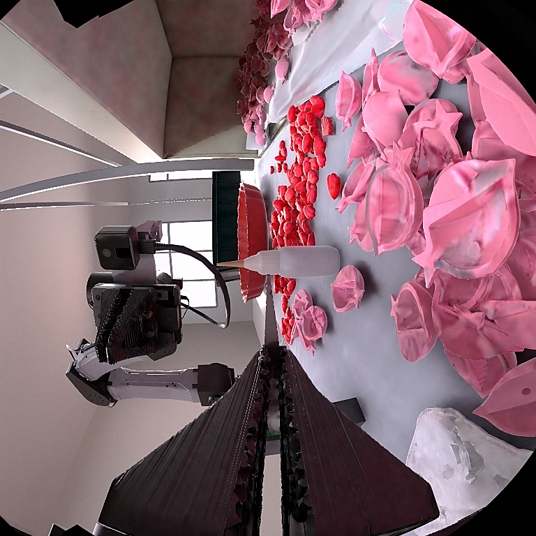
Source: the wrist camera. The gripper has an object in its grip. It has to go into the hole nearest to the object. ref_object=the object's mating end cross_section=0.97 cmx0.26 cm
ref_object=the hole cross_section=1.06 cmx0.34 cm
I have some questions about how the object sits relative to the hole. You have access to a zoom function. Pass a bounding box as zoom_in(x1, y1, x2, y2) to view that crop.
zoom_in(210, 380, 310, 480)
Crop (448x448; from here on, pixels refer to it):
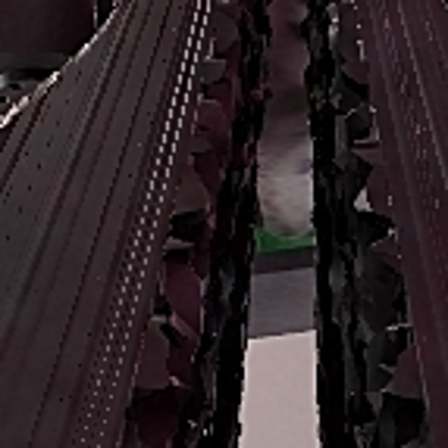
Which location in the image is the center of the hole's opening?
x=295, y=235
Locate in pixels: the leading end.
x=296, y=232
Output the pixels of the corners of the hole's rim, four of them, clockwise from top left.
x=257, y=230, x=329, y=220, x=334, y=241, x=261, y=251
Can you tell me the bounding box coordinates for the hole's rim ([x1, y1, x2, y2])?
[257, 220, 334, 251]
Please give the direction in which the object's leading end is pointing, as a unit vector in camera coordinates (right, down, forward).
[0.04, 0.86, 0.51]
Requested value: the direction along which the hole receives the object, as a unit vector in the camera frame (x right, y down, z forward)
[-0.06, 0.84, 0.54]
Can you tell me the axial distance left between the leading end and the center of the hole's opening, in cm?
0.2 cm
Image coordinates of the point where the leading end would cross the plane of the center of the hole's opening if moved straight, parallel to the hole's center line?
x=295, y=235
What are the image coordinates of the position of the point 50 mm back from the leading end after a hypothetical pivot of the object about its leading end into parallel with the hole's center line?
x=338, y=82
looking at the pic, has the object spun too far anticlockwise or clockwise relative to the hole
clockwise
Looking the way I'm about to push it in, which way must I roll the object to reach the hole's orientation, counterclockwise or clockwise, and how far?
Counterclockwise, 9°.
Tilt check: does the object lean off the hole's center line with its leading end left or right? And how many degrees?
right, 7°
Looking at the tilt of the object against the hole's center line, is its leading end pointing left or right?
right
